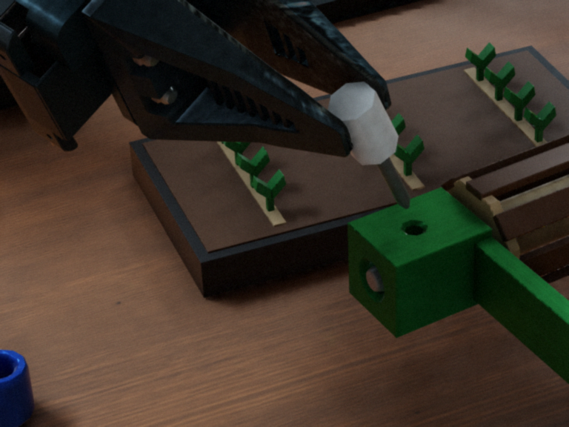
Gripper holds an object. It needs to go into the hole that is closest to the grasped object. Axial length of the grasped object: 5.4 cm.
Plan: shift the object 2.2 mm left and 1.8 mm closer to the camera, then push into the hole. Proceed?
Not yet. That move goes the wrong way. Swing the object's top 17° right and 19° farther from the camera, pivoting on its lower end. Shift the object 2.2 mm right and 1.8 mm closer to the camera. Then push it straight in.
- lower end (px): [407, 207]
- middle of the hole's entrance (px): [414, 227]
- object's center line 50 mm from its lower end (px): [355, 109]
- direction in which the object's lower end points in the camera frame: [0.35, 0.56, 0.75]
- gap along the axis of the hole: 6.6 mm
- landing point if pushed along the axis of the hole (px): [407, 224]
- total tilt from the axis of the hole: 25°
